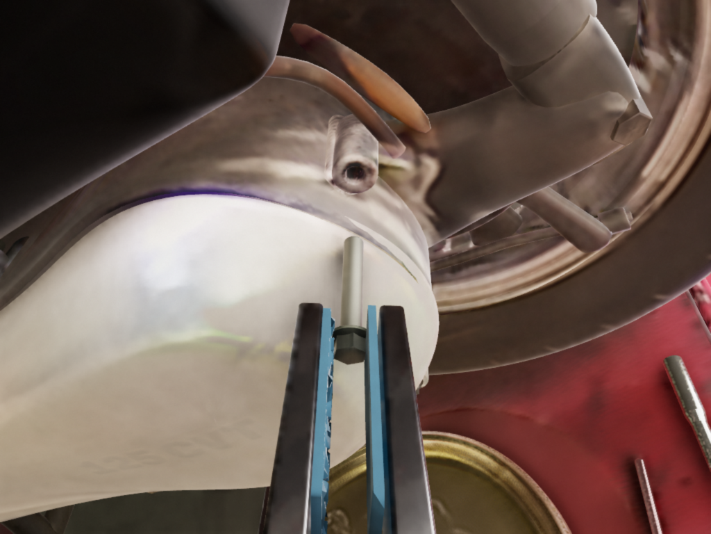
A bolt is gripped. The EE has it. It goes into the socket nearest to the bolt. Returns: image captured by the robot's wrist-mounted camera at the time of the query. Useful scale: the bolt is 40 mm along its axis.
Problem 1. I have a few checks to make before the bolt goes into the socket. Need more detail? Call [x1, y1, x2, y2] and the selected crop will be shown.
[280, 140, 470, 330]
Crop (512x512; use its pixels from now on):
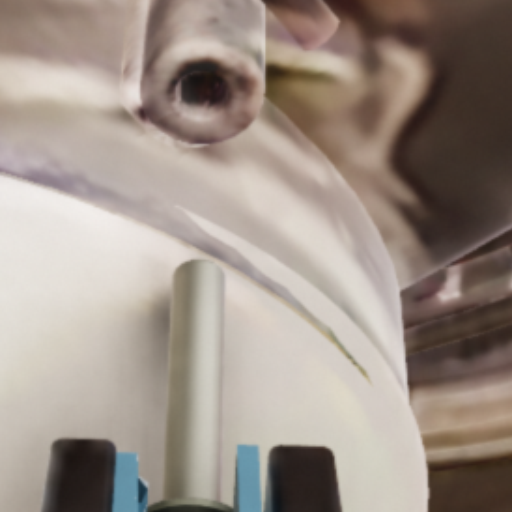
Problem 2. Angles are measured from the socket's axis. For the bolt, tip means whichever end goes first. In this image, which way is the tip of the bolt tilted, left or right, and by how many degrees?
Left, 2 degrees
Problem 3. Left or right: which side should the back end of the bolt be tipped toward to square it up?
Left
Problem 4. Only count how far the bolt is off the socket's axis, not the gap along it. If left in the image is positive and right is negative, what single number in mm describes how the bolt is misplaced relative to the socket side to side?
-1.3 mm
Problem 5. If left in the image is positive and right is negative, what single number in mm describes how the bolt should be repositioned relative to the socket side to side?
+1.3 mm
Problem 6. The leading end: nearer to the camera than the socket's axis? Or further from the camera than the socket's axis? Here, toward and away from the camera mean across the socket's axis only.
further
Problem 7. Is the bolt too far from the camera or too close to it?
Too far from the camera, by 8.5 mm.
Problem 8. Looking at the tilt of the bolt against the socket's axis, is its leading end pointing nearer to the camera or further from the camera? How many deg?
nearer, 7 deg
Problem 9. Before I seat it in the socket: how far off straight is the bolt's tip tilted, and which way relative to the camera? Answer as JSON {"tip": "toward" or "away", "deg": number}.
{"tip": "toward", "deg": 7}
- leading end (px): [199, 273]
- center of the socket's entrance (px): [201, 96]
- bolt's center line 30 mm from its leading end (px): [191, 497]
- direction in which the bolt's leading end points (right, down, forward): [0.02, -0.77, 0.63]
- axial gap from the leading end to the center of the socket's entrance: 22.0 mm
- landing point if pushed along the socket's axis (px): [207, 154]
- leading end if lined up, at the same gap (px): [192, 214]
